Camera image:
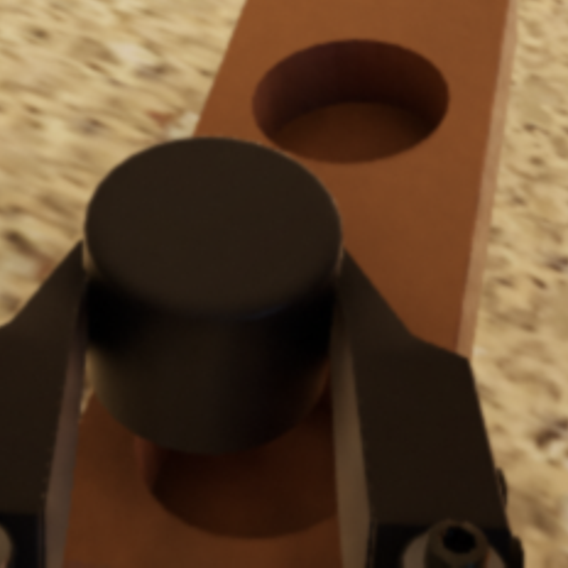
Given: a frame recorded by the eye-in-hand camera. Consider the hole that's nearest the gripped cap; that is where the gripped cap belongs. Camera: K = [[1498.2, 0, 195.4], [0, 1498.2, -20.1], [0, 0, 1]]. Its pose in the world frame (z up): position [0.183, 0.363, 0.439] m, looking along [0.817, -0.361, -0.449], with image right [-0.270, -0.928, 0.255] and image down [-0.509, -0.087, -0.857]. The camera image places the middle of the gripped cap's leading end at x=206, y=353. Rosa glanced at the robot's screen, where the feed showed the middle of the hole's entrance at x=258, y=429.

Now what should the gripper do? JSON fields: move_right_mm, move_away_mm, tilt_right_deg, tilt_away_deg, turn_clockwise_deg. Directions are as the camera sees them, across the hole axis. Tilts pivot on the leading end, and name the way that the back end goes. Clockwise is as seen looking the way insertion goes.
{"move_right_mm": 5.1, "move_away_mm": -1.6, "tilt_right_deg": -9, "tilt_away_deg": 2, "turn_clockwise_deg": 0}
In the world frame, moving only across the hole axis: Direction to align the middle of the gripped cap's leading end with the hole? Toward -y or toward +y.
-y
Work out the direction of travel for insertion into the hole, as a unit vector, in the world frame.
[0.00, -0.38, -0.92]
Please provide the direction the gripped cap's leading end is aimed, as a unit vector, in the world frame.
[0.06, -0.25, -0.97]
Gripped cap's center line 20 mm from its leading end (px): x=212, y=240
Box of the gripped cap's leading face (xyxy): [86, 266, 327, 453]
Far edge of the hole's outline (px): x=242, y=336
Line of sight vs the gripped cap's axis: 41°
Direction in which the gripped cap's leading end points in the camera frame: [-0.03, 0.82, 0.57]
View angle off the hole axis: 40°
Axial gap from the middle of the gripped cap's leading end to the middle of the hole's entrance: 14.1 mm
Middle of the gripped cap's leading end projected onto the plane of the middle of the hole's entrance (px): x=219, y=426
